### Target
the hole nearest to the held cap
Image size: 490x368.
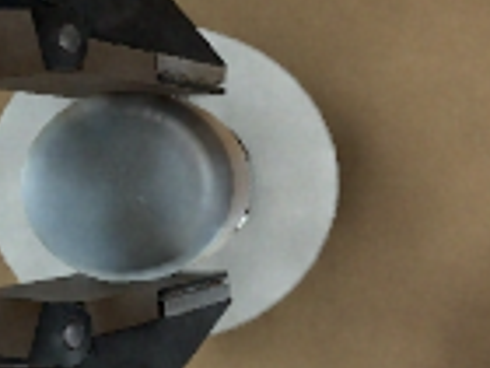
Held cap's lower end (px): (155, 184)
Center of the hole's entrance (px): (172, 183)
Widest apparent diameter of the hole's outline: 171 px
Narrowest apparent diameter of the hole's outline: 153 px
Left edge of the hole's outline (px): (83, 183)
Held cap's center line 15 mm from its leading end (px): (131, 185)
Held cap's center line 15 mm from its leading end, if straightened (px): (143, 185)
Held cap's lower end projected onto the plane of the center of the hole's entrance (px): (176, 182)
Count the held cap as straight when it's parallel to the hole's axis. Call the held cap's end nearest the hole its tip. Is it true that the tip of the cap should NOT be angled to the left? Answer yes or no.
no
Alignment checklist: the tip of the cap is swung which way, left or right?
right
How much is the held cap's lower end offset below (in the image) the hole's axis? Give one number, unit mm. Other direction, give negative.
-0.3
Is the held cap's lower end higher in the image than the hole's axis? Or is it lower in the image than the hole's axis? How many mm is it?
Higher, 0.3 mm
